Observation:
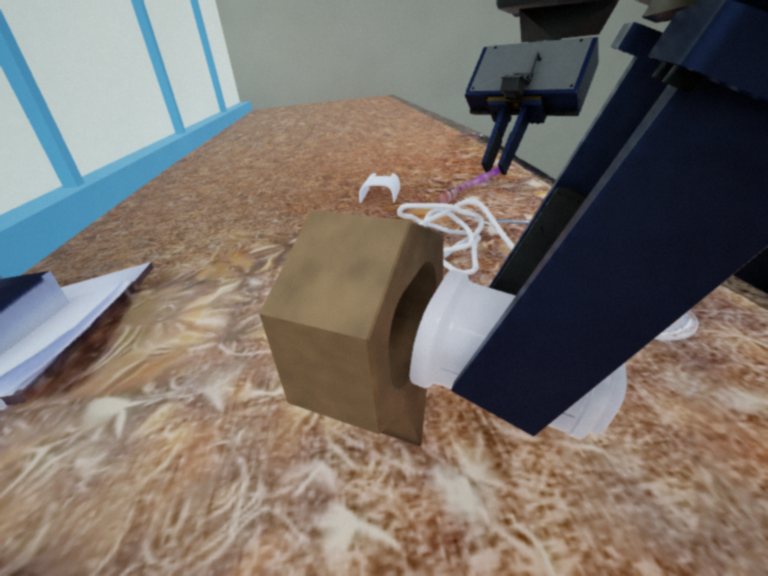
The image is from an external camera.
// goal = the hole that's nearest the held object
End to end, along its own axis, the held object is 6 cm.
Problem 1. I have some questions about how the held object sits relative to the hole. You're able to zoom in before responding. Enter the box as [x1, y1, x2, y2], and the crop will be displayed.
[350, 120, 680, 450]
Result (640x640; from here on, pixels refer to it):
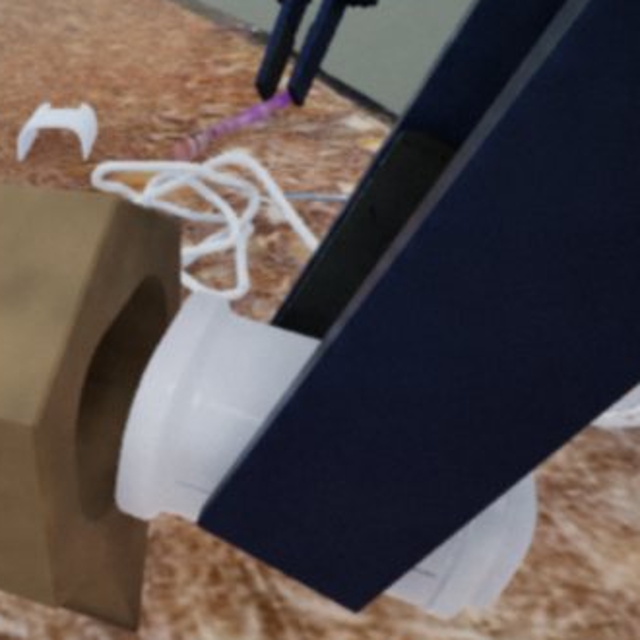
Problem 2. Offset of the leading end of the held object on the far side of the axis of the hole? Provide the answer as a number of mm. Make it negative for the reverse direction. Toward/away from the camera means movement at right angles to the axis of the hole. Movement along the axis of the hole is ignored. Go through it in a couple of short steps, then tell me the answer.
Leading end at [159, 395], hole at [127, 394]
Gap along the axis ≈ 5.0 mm
Pushed straight in, it lands at [134, 390]
Its miss has a component of 5.8 px farther from the camera
Scale that way ≈ 1.56 px/mm
Offset = 5.8 / 1.56 = 3.7 mm
Answer: 3.7
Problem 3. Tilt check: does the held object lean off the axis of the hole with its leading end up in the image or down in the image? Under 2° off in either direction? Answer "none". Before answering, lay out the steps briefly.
Leading end at [159, 395]
50 mm back along its center line: [444, 491]
If it were straight, that would be at [457, 457]
The difference has a component of 36.7 px down in the image
At about 6.15 px/mm, that's 36.7 / 6.15 = 6.0 mm
Its back end leans asin(6.0 / 50) = 7° that way, so its leading end points up in the image
Answer: up
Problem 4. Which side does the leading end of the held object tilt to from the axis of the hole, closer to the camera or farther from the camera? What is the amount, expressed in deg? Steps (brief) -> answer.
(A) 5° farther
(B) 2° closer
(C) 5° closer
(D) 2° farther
If it were straight, the held object would be seen about 75° from end-on
It's seen about 80° from end-on
Its back end leans 80 - 75 = 5° farther from the camera, so its leading end points closer to the camera
Answer: C
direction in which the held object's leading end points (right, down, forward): [-0.90, -0.29, 0.31]
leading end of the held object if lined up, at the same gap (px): [153, 399]
